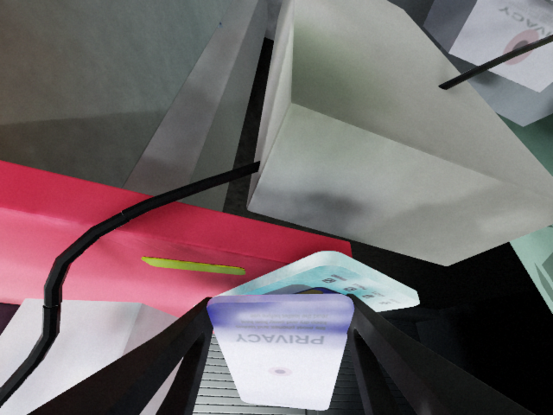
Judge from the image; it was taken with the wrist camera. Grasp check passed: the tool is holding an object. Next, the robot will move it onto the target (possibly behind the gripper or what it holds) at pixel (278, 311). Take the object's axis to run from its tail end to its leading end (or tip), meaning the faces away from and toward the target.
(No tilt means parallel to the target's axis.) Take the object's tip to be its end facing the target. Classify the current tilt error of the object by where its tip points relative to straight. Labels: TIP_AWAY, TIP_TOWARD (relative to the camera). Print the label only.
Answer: TIP_AWAY
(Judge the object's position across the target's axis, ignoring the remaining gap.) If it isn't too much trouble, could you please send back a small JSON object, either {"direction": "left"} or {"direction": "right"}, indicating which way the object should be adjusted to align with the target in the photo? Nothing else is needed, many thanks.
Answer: {"direction": "left"}
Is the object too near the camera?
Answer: No
